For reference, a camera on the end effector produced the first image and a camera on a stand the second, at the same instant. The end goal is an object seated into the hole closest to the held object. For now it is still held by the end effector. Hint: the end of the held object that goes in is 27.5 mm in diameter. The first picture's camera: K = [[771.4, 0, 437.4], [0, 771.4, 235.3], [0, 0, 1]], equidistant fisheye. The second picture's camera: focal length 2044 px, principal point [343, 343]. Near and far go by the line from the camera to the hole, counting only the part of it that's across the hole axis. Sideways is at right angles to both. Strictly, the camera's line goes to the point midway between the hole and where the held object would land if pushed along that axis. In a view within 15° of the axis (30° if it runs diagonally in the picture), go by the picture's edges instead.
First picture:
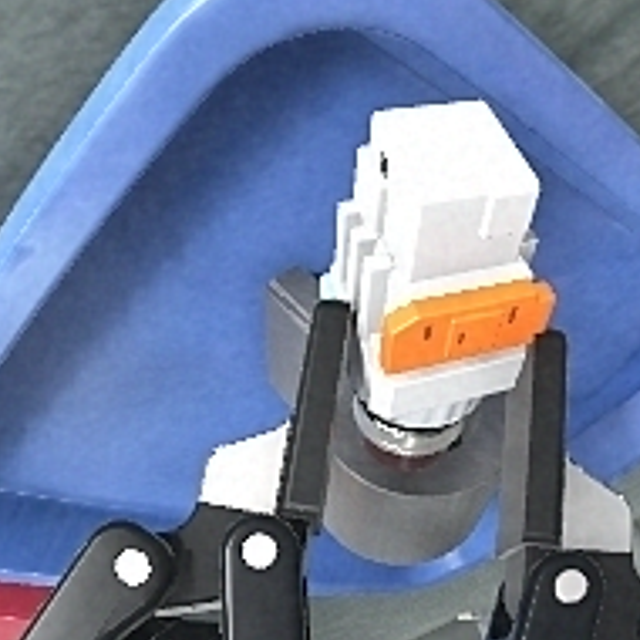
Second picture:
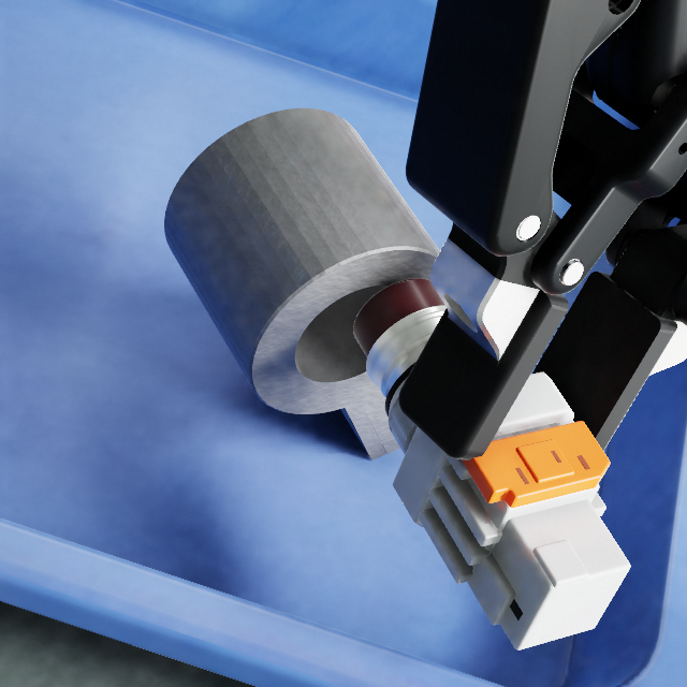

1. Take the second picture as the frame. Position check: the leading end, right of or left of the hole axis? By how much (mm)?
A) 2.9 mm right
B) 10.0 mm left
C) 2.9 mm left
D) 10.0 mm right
D
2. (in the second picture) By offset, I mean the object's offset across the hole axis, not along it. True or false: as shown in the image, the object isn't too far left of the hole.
True
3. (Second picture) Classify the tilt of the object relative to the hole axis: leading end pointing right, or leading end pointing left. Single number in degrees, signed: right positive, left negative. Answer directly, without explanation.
+1
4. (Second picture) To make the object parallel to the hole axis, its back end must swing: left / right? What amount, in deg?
right, 1°
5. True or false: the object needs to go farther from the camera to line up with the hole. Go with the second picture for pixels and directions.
True
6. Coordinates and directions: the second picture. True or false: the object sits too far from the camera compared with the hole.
False
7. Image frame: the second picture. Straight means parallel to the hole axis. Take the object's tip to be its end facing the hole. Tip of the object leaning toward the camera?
Yes
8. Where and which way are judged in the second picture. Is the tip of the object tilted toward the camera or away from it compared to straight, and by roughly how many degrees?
Toward the camera, 2°
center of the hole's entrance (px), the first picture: [420, 400]
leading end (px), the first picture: [405, 431]
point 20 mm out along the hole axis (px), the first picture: [432, 352]
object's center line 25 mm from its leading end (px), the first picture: [417, 368]
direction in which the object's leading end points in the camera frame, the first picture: [-0.13, 0.71, 0.69]
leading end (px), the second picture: [395, 309]
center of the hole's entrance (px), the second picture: [356, 334]
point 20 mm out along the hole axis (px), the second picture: [398, 400]
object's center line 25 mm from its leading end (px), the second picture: [448, 395]
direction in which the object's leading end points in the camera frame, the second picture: [-0.43, -0.73, 0.54]
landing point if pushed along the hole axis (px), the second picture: [391, 304]
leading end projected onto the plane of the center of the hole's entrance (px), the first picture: [404, 435]
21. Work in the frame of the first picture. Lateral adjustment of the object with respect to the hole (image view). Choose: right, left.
Right
